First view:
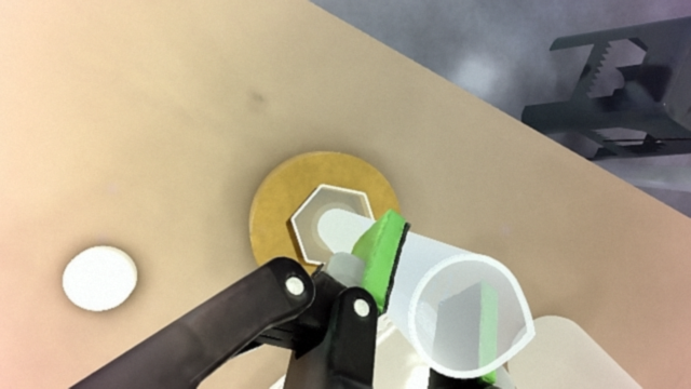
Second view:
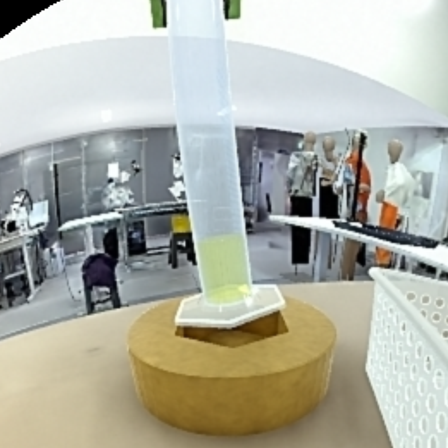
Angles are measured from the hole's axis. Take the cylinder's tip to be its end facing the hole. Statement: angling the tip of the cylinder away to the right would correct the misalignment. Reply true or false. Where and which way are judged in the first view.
false
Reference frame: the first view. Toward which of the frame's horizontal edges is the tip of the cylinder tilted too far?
Toward the bottom edge
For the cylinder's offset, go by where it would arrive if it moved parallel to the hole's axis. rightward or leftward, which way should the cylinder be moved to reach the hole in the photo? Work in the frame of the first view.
leftward
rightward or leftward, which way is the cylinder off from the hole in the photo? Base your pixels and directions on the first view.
rightward
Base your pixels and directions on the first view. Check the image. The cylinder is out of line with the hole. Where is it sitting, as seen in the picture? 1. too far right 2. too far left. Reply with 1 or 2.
1
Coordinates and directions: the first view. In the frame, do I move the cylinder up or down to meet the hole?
down
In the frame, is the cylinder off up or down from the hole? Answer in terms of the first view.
up
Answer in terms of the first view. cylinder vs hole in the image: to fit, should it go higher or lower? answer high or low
low
